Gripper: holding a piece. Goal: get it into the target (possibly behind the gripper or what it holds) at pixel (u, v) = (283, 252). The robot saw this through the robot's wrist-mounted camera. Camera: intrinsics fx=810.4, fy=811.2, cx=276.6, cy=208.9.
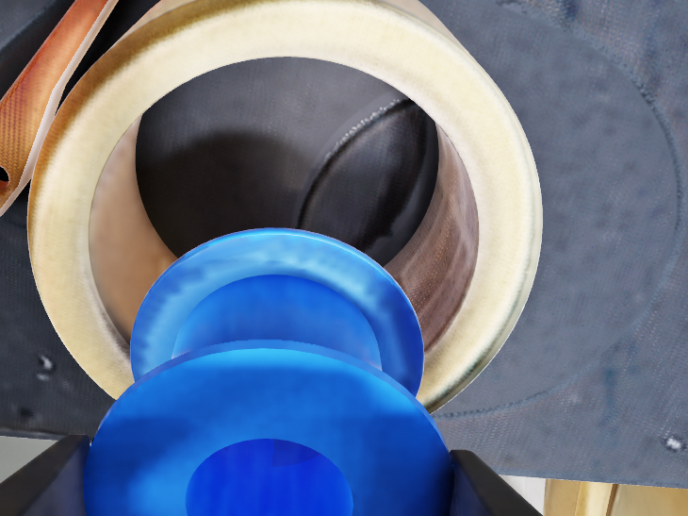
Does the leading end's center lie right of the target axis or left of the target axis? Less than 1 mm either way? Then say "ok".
ok
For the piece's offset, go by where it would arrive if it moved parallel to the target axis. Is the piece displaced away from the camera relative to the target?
Yes
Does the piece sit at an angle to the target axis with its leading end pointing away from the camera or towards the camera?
towards
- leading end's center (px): [277, 358]
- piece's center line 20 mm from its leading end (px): [273, 435]
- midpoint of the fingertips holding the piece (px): [267, 475]
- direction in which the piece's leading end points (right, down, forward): [0.03, -0.41, 0.91]
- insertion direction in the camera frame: [0.02, -0.39, 0.92]
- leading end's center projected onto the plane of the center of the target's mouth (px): [280, 279]
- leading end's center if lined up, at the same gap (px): [280, 327]
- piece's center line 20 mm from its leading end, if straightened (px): [273, 432]
